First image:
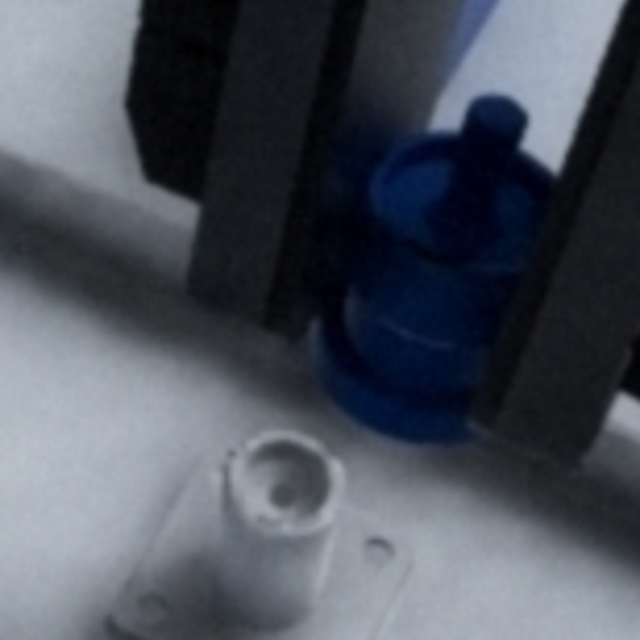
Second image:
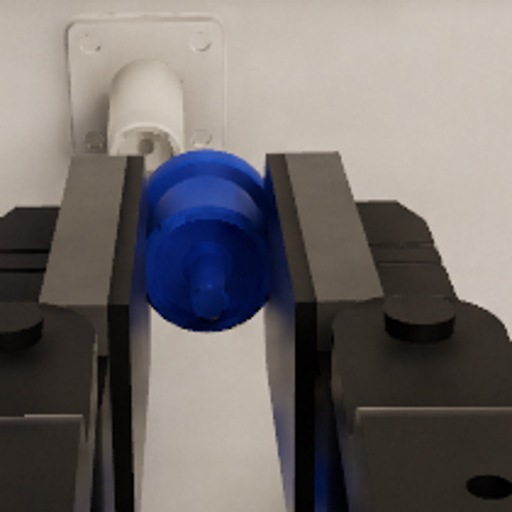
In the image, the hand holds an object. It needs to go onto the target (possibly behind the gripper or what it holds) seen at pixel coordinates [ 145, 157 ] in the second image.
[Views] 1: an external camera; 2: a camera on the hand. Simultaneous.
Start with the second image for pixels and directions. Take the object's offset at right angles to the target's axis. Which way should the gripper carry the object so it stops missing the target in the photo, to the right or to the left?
It should carry it to the left.
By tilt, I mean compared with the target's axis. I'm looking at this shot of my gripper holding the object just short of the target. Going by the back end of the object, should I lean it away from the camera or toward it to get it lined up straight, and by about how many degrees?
Away from the camera, 10°
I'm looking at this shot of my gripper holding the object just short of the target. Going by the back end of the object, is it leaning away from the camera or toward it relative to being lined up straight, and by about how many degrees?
Toward the camera, 10°
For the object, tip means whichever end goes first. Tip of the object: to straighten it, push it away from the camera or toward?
Toward
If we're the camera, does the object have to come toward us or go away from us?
away from us
